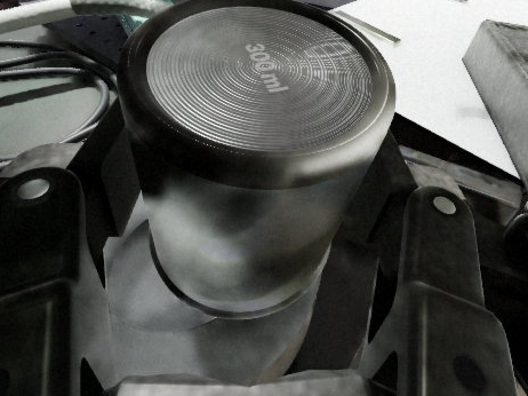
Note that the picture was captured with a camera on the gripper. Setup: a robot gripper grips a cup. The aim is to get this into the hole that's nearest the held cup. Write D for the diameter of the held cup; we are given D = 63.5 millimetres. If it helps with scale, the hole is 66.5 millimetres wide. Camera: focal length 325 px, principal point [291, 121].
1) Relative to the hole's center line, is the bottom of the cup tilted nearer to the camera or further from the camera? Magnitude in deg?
further, 9.3°
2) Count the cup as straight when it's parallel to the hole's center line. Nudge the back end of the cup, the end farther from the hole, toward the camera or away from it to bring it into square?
Away from it
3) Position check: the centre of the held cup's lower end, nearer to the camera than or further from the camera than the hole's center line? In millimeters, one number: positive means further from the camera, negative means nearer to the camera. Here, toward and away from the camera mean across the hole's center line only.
-9.9
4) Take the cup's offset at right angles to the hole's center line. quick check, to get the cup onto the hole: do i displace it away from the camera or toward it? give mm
away from the camera, 9.9 mm
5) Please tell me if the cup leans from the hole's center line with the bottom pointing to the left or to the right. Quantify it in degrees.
left, 3.0°
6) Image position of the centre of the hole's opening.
[187, 237]
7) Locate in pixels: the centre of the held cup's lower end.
[245, 218]
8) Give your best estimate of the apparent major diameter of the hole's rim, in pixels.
187 px
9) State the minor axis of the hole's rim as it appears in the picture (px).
145 px
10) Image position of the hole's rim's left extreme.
[94, 258]
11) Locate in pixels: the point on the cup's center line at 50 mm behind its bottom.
[257, 123]
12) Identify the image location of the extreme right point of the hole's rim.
[269, 219]
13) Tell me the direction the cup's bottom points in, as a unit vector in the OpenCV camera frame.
[-0.16, 0.68, 0.72]
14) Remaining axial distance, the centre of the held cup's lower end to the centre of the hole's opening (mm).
18.6 mm
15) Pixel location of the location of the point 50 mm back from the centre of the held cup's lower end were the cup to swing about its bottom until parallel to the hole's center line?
[240, 104]
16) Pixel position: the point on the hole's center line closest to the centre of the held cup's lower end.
[180, 208]
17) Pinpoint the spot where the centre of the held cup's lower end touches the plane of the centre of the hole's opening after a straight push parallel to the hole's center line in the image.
[246, 246]
